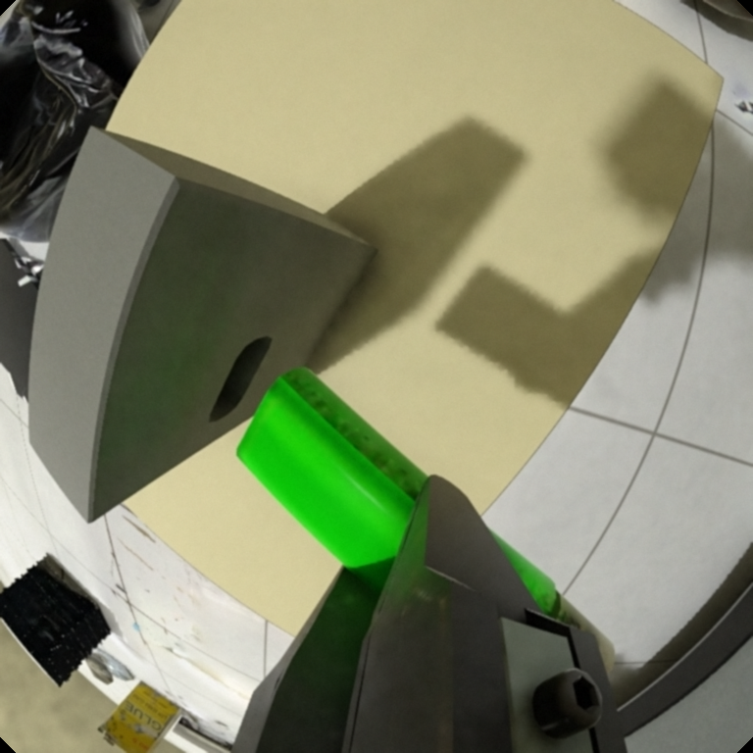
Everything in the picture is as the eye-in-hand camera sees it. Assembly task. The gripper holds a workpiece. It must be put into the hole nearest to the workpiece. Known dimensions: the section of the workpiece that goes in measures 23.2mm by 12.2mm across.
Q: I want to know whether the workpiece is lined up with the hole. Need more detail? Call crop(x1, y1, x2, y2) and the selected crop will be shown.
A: crop(80, 190, 460, 570)
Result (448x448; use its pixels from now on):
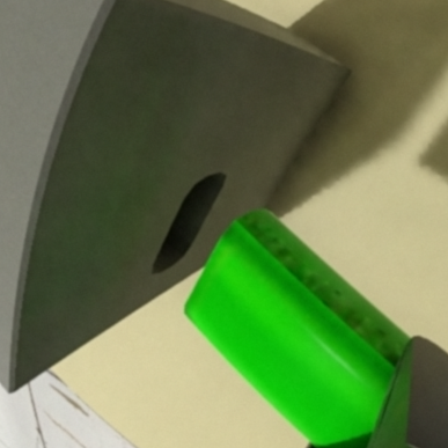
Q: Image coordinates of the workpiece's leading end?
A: (225, 263)
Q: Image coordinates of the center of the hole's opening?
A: (188, 224)
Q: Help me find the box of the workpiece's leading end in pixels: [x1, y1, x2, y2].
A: [183, 209, 271, 313]
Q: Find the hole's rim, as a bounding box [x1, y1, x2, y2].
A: [151, 173, 226, 273]
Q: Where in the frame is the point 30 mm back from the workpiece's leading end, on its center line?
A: (361, 392)
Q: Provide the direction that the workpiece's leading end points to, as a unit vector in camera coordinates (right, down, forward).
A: [-0.74, -0.64, 0.22]
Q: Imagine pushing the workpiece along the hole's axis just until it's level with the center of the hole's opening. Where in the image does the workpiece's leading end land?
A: (165, 212)
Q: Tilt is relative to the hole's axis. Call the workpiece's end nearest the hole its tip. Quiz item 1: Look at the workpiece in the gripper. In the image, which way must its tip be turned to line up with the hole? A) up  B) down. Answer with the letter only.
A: B
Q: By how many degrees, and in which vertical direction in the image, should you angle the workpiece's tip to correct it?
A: 6° down
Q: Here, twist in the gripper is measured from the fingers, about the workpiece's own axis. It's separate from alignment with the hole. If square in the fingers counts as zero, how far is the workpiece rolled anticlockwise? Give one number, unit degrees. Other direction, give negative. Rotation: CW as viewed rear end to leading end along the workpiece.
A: 0
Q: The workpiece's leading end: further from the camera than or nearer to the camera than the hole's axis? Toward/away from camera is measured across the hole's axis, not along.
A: Nearer
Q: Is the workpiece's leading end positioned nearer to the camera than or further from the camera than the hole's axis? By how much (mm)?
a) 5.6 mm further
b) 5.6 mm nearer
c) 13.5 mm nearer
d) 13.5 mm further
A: c
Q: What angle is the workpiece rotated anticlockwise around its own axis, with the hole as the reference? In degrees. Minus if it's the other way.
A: 1
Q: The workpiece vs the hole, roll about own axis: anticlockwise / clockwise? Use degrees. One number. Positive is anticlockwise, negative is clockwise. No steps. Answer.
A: 1
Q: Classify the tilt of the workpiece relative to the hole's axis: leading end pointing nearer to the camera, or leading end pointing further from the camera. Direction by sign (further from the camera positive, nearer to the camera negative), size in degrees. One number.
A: 9
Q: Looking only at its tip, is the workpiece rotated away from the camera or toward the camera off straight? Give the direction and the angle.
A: Away from the camera, 9°
